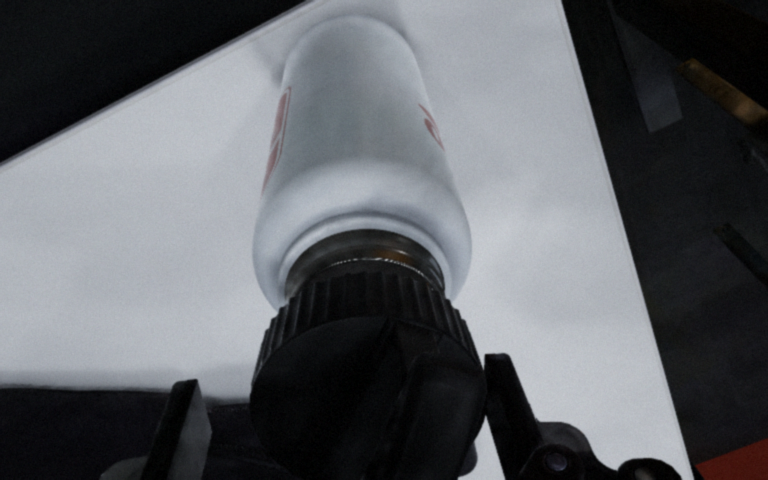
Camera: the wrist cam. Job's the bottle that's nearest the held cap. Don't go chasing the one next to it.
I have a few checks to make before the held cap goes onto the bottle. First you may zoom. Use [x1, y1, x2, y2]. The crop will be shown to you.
[210, 100, 590, 480]
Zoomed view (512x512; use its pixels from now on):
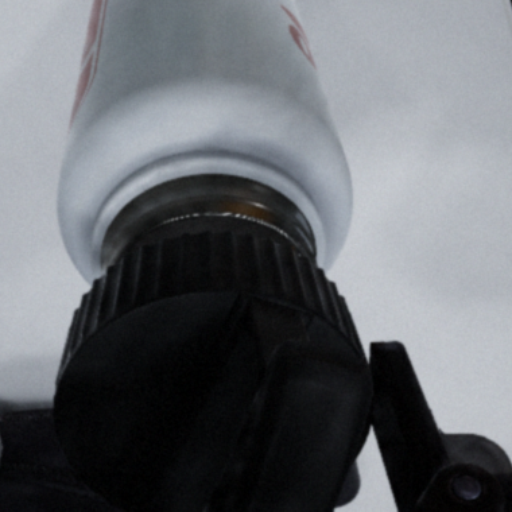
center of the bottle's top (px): (211, 296)
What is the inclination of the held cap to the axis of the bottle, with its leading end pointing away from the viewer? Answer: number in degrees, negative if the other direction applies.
8
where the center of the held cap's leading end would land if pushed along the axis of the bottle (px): (208, 278)
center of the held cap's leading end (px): (212, 351)
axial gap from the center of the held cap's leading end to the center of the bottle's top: 25.3 mm
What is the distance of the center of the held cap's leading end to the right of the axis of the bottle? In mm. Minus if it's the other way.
-0.6
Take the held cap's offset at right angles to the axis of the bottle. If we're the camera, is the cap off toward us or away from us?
toward us
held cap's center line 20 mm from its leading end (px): (215, 411)
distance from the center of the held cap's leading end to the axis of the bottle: 6.5 mm
